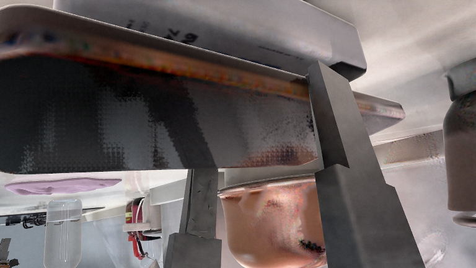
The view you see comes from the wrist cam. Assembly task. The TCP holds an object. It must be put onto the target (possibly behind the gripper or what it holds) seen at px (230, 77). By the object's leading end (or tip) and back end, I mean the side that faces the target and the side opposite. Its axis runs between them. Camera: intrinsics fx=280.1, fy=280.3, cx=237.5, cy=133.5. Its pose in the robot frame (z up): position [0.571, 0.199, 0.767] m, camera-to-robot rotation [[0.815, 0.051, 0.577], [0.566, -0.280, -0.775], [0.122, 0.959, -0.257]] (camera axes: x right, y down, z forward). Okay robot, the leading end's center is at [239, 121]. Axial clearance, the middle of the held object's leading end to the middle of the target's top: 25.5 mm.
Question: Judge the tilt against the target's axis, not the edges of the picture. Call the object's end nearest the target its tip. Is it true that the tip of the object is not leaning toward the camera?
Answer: Yes

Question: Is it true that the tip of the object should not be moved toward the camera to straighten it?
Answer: No

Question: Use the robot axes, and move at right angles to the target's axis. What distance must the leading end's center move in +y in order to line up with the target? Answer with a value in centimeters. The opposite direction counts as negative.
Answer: -0.71

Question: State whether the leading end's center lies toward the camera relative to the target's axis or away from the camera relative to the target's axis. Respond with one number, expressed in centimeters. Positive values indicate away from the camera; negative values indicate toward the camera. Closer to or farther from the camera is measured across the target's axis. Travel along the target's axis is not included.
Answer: -0.76

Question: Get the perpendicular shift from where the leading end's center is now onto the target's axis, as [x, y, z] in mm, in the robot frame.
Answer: [3.2, -7.1, 0.0]

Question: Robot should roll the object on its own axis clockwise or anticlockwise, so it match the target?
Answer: anticlockwise

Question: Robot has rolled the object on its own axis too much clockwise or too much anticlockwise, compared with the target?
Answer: clockwise

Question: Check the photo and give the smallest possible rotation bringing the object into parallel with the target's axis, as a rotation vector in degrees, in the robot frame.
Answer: [8, -1, 0]

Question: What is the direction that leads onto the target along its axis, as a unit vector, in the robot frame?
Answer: [0.00, 0.00, -1.00]

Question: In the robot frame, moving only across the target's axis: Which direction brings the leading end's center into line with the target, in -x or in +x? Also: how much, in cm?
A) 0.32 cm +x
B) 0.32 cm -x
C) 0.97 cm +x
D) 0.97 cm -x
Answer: A

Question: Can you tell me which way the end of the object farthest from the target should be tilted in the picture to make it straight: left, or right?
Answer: Left

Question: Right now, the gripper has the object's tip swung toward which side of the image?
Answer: Left

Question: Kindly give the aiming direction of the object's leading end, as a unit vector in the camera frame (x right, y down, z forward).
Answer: [-0.21, -0.91, 0.35]

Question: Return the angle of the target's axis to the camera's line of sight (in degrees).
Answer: 64°

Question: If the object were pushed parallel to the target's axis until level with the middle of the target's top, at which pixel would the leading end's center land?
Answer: [232, 69]

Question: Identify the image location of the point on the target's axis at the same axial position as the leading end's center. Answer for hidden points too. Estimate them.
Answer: [236, 127]

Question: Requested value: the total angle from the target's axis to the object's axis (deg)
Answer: 8°
